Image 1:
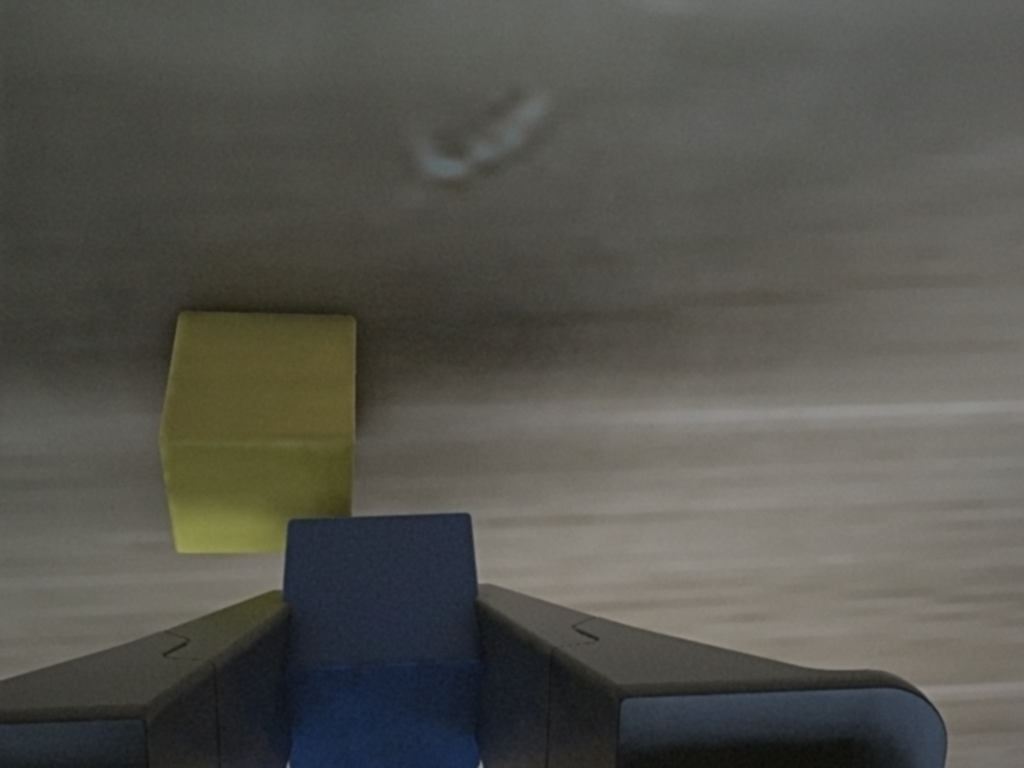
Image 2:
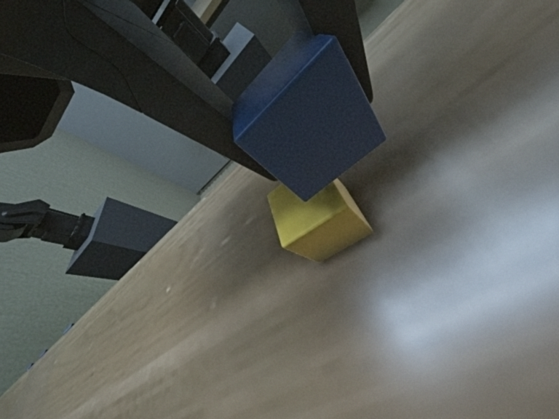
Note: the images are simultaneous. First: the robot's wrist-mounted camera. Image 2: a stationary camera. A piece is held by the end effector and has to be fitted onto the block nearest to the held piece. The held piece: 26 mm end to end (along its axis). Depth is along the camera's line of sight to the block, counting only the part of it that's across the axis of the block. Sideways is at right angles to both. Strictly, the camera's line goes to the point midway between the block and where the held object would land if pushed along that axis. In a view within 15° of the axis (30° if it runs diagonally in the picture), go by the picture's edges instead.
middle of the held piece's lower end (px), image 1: (382, 572)

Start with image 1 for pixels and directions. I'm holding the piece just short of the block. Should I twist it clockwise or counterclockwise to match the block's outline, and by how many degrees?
Clockwise, 3.4 degrees.

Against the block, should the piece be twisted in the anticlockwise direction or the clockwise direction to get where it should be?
clockwise
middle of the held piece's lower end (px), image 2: (326, 153)
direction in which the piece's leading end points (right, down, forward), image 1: [-0.10, -0.62, 0.78]
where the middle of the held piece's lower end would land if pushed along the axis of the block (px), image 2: (342, 172)
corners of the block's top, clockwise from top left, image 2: (265, 194), (316, 154), (348, 206), (280, 248)
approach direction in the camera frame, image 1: [-0.09, -0.72, 0.68]
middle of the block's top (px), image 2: (299, 199)
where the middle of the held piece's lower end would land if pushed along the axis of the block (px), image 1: (381, 508)

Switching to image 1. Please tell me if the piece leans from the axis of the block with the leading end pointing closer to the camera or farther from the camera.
farther
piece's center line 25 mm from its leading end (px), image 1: (384, 717)

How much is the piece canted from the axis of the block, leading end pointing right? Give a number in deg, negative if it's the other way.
0.4

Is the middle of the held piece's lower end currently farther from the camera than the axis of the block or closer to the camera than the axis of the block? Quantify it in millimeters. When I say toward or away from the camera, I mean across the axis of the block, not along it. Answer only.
farther, 1.1 mm

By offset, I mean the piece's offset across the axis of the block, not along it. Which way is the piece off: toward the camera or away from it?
Away from the camera, 1.1 mm.

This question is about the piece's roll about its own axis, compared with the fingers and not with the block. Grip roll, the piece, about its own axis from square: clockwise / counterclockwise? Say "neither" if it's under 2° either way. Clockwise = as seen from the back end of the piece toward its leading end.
neither
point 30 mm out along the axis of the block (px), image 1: (246, 682)
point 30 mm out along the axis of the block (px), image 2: (239, 154)
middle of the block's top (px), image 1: (260, 502)
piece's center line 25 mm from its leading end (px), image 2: (270, 83)
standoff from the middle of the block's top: 11.6 mm

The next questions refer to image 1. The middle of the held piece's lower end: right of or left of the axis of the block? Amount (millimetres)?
right, 18.0 mm

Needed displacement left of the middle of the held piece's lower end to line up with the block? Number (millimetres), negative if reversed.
18.0

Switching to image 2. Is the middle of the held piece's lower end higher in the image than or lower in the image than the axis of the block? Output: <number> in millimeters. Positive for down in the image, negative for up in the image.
-17.1

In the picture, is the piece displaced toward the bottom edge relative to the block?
No
